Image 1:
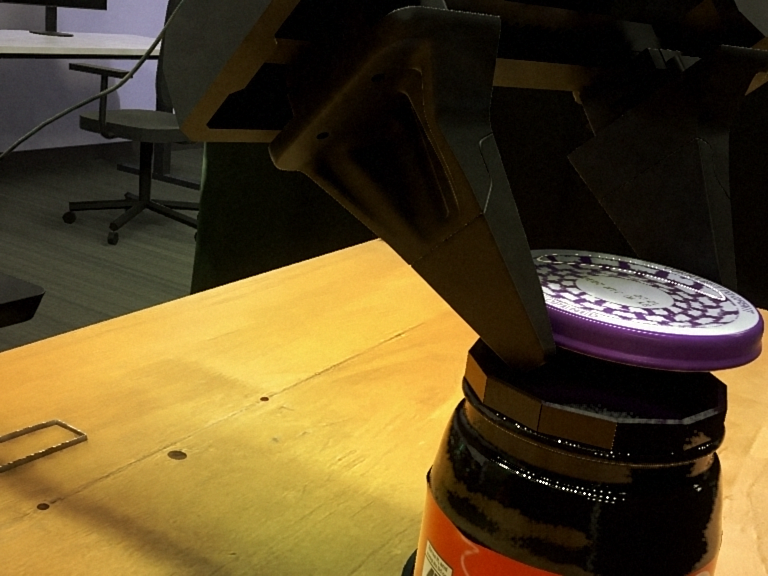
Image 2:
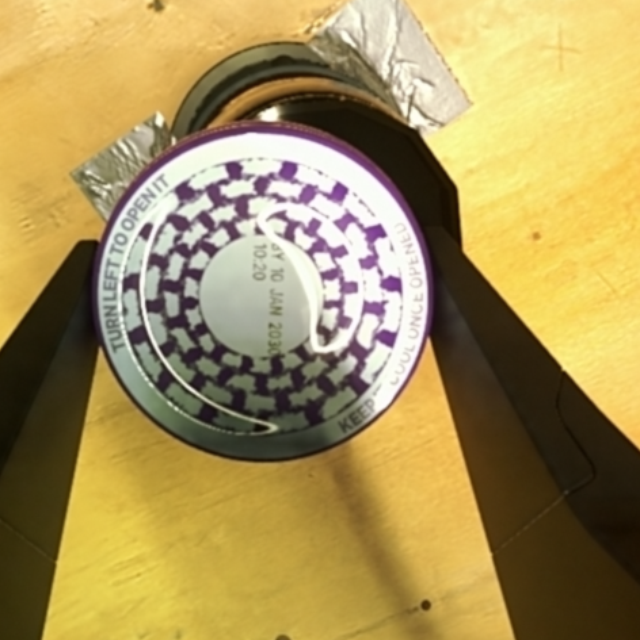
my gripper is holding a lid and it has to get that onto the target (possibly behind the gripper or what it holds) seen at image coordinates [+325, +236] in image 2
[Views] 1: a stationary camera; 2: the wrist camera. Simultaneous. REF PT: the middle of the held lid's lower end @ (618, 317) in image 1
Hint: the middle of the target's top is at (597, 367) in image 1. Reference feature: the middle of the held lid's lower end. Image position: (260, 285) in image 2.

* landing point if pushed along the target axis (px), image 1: (612, 348)
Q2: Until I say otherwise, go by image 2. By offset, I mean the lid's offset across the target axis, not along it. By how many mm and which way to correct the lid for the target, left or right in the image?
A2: 15.8 mm right
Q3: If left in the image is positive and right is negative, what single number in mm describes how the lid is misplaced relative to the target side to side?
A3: +15.8 mm
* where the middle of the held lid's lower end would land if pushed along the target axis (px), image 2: (259, 272)
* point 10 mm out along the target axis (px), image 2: (331, 249)
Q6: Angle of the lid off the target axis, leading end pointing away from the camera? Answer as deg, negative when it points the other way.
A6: 1
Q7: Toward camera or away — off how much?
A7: 3.8 mm away from the camera.
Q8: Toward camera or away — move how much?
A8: 3.8 mm toward the camera.
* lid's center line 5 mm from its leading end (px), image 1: (622, 298)
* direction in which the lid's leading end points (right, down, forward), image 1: [-0.13, 0.94, 0.30]
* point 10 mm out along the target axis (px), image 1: (604, 327)
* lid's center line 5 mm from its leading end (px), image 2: (261, 293)
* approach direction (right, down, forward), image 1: [-0.11, 0.95, 0.29]
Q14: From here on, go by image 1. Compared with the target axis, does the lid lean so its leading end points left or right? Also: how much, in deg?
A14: left, 1 degree
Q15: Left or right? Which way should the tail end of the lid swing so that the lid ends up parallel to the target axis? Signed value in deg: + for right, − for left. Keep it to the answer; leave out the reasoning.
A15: -1
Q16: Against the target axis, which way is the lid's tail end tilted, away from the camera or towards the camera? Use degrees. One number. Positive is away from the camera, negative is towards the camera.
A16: 0
